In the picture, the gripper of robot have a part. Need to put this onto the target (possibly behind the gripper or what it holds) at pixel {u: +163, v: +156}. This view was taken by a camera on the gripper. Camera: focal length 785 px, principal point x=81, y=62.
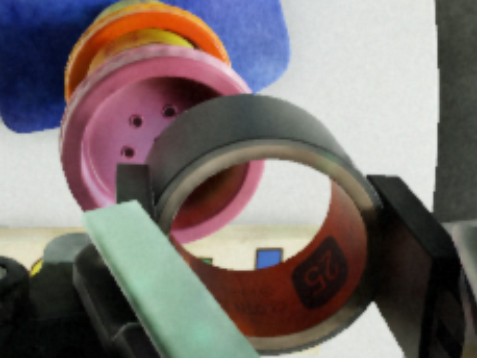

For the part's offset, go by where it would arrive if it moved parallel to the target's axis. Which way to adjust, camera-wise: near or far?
Near.
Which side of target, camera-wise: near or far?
Far.
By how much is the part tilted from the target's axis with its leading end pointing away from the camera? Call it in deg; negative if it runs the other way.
1
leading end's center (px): x=244, y=193
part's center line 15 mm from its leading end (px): x=256, y=224
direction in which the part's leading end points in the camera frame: [0.03, -0.26, 0.96]
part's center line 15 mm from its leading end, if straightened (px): x=258, y=224
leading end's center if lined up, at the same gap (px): x=170, y=186
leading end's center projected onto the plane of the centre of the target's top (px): x=230, y=162
